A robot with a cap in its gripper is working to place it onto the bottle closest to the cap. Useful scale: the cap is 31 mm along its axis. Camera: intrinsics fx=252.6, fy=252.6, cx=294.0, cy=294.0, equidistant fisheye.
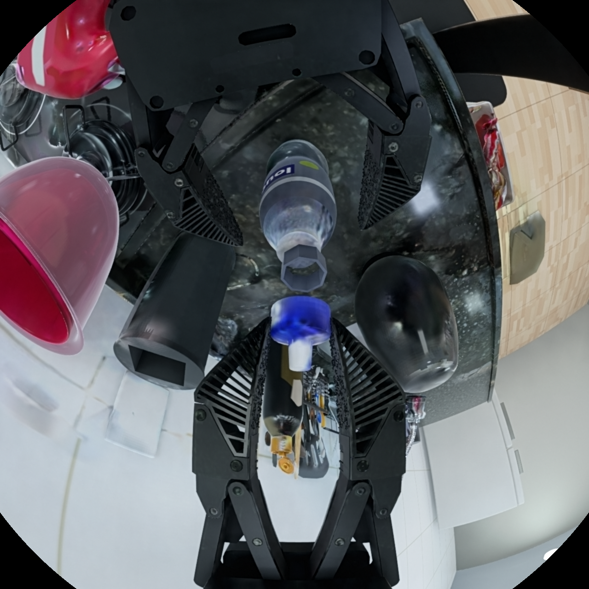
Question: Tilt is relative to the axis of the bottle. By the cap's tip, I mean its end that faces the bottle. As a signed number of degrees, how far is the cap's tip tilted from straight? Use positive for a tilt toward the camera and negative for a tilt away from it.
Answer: +16°
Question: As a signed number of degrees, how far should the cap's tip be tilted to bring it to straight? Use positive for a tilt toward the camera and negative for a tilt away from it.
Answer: -16°
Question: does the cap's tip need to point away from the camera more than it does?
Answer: yes
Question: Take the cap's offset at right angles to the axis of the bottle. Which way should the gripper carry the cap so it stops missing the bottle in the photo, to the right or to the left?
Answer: It should carry it to the right.
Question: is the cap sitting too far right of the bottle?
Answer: no
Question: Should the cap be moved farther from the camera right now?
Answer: No
